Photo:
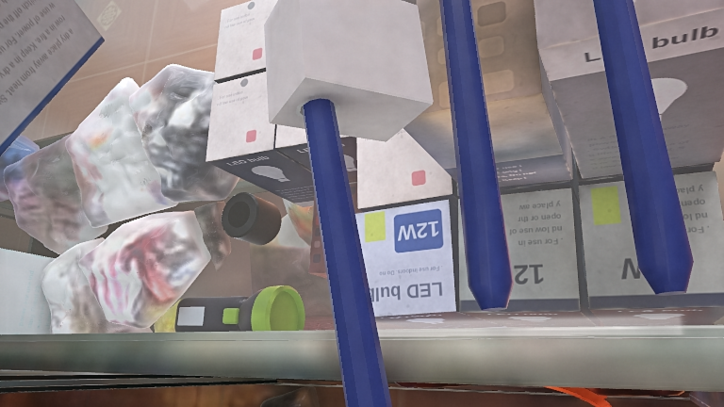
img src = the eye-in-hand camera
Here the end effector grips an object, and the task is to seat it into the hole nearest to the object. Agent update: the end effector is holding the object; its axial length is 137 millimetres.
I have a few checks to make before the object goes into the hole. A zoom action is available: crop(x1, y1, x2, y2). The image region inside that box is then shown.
crop(230, 0, 440, 210)
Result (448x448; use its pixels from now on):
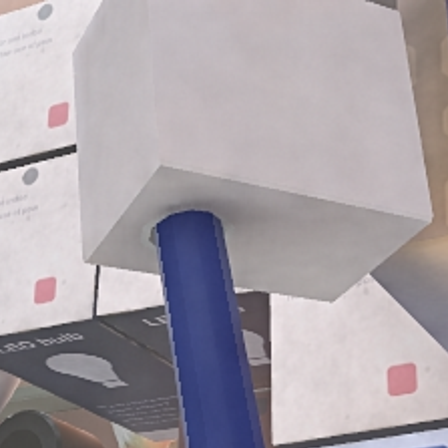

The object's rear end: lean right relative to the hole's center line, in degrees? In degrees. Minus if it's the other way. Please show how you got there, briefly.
Leading end at (187, 227)
20 mm back along its center line: (214, 385)
If it were straight, that would be at (200, 386)
The difference has a component of 13.5 px right
At about 9.05 px/mm, that's 13.5 / 9.05 = 1.5 mm
Its rear end leans asin(1.5 / 20) = 4° that way, so its leading end points left
So: 4

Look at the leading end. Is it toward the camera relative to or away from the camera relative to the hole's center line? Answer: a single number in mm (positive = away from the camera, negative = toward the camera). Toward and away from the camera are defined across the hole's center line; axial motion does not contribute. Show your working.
Leading end at (187, 227), hole at (187, 234)
Gap along the axis ≈ 2.2 mm
Pushed straight in, it lands at (186, 211)
Its miss has a component of 23.3 px toward the camera
Scale that way ≈ 4.26 px/mm
Offset = 23.3 / 4.26 = 5.5 mm
So: -5.5

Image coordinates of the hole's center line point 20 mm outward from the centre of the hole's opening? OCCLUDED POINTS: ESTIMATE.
(200, 387)

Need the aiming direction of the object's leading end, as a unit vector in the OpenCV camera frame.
[-0.17, -0.93, 0.33]

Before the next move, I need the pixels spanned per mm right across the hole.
8.3

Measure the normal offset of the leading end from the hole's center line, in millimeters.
5.5 mm
